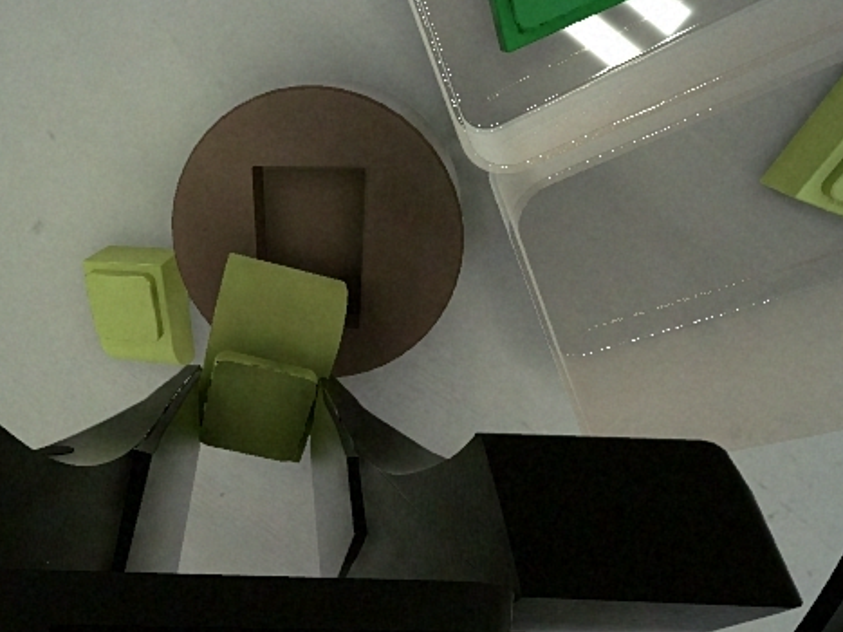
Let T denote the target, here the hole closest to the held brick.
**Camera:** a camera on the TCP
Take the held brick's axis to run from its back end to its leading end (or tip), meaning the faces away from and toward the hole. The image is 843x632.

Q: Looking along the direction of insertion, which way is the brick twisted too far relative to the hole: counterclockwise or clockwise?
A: clockwise
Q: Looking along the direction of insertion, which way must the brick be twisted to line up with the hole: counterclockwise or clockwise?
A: counterclockwise
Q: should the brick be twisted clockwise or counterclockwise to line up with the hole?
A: counterclockwise
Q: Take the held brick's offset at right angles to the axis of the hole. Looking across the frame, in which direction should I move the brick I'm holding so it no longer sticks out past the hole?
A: To the right.
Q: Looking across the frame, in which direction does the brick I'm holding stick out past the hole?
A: To the left.
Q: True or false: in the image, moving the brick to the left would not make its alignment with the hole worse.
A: False
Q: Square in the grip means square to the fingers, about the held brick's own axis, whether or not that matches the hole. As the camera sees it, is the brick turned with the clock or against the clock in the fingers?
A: with
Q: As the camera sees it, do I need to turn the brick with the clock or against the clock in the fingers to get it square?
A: against
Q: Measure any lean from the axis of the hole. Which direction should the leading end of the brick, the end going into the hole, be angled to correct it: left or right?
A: right
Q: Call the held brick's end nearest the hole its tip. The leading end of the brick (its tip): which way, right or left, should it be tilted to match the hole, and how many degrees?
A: Right, 14°
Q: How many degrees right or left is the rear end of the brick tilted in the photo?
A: 14° right.
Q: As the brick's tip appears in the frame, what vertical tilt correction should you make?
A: Tip tilted up
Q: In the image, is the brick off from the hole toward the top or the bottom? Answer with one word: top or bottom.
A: bottom
